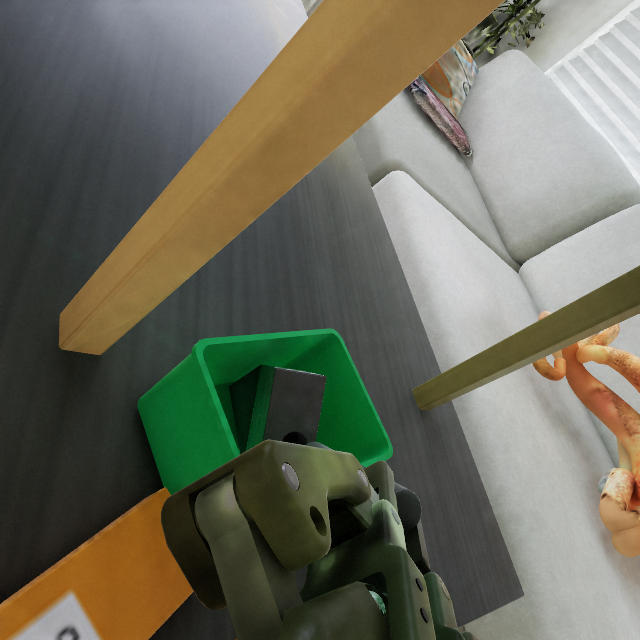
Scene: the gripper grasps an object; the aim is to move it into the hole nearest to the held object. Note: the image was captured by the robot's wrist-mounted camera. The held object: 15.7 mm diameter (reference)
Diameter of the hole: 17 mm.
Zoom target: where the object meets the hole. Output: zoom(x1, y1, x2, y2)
zoom(240, 410, 340, 510)
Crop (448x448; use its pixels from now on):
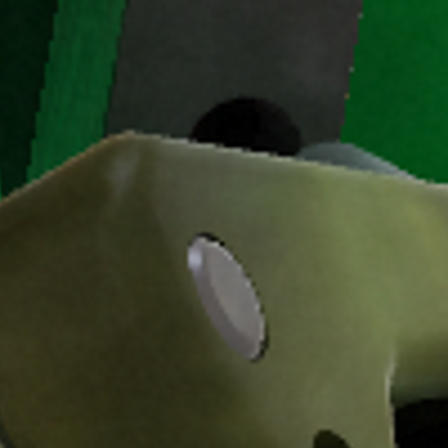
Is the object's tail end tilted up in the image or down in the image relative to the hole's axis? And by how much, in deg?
Unclear from this view: probably between 22° up and 6° down. I'd look again from closer, or from another side.
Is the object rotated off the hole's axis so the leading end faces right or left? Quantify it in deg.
Can't tell exactly from this view: probably between 13° left and 15° right. A closer look or another angle would help.
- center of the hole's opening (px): (243, 160)
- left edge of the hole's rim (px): (181, 164)
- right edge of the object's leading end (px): (384, 198)
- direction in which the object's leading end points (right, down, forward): [-0.32, 0.08, 0.94]
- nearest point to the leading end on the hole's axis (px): (296, 204)
